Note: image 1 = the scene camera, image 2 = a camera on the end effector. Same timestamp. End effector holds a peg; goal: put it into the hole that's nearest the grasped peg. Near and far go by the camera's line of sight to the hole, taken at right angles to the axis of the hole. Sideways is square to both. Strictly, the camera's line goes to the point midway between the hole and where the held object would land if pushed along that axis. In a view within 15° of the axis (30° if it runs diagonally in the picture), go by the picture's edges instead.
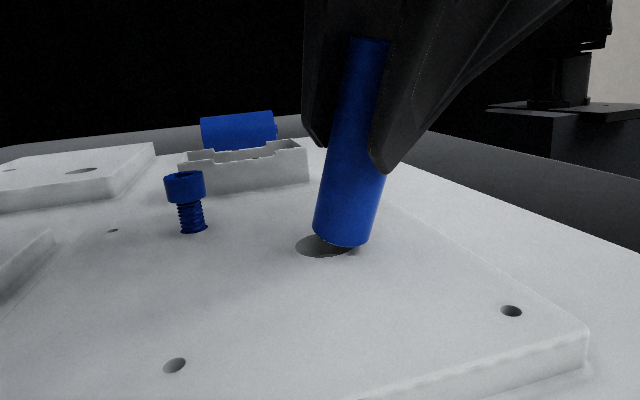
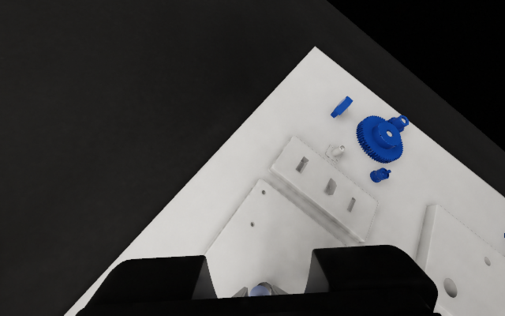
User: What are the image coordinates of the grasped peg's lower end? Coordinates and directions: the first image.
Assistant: (340, 231)
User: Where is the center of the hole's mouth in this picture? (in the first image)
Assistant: (325, 243)
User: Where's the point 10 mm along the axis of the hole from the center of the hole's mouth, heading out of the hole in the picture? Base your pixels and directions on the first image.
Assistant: (322, 210)
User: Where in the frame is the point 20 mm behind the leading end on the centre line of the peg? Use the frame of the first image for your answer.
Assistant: (356, 164)
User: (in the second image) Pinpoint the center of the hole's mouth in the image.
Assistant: (264, 295)
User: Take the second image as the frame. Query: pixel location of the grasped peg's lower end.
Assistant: (259, 297)
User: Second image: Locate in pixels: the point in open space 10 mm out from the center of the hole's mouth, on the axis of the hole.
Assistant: (268, 297)
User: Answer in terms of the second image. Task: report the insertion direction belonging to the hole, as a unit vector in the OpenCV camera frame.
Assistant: [-0.30, 0.38, 0.88]
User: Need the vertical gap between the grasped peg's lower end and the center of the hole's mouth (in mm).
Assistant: 4
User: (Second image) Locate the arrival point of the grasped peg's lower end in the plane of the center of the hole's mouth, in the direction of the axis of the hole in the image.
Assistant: (257, 296)
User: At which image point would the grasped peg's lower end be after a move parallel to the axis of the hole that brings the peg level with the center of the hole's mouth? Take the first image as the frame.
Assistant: (341, 246)
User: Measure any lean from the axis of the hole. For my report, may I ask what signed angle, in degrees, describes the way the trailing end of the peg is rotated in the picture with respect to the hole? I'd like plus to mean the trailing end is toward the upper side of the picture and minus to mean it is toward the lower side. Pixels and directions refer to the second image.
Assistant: -10°
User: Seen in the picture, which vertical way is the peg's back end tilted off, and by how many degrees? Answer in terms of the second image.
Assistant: Down, 10°
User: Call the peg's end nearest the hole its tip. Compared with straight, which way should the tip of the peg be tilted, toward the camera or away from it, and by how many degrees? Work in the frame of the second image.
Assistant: Toward the camera, 15°
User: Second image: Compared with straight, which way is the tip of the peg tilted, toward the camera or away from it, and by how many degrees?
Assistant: Away from the camera, 15°
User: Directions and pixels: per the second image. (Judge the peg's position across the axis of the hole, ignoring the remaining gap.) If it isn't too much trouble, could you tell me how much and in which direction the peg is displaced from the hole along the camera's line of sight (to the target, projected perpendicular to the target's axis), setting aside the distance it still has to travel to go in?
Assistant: 4 mm toward the camera
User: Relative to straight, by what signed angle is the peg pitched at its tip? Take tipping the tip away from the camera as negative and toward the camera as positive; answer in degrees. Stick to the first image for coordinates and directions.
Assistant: -10°
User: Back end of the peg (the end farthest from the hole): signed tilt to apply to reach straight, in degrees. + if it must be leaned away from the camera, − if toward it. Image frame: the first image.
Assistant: 10°
